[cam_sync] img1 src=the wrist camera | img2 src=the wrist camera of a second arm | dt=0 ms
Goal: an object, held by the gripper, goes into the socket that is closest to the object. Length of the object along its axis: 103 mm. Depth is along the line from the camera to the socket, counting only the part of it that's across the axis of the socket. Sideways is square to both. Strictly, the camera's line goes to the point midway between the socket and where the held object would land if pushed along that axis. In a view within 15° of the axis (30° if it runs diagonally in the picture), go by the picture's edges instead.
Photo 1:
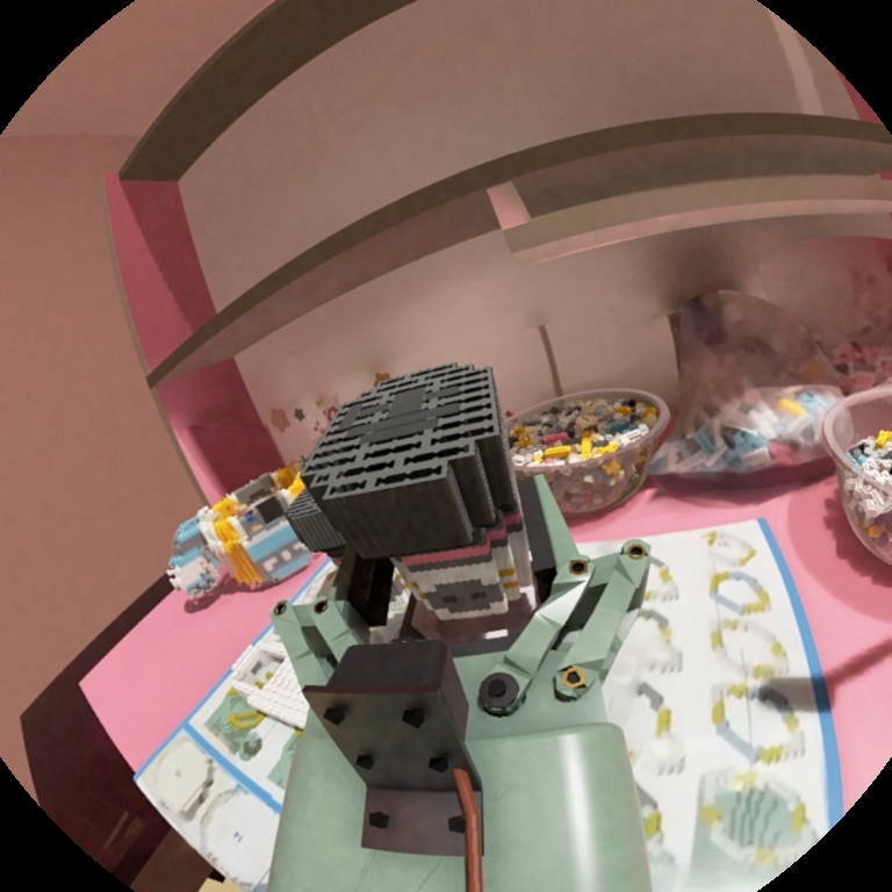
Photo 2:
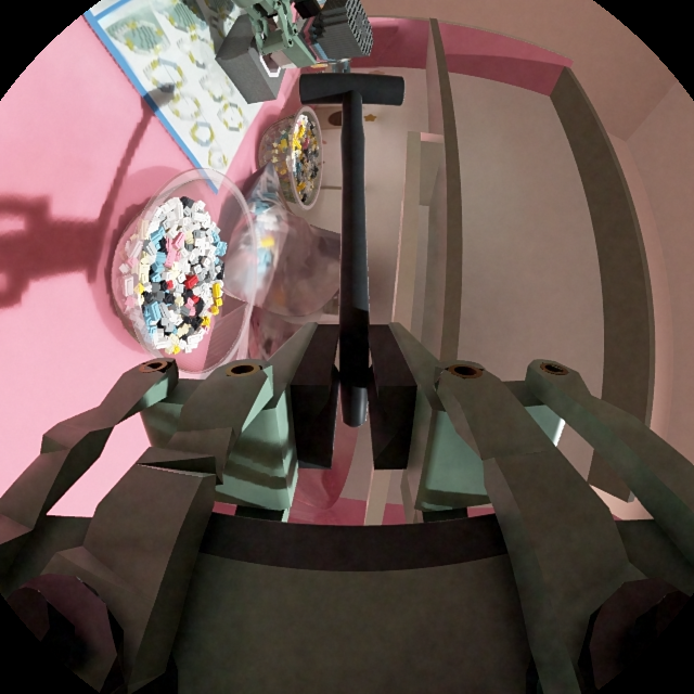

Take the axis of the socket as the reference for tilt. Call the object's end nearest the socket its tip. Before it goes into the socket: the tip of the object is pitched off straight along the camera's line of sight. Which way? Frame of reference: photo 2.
Away from the lens
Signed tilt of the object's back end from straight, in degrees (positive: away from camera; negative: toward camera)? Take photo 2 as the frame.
-11°
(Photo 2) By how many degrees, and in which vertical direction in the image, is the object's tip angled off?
7° down
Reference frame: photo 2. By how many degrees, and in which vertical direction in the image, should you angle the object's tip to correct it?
7° up
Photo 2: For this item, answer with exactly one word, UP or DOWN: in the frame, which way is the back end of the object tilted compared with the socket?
UP
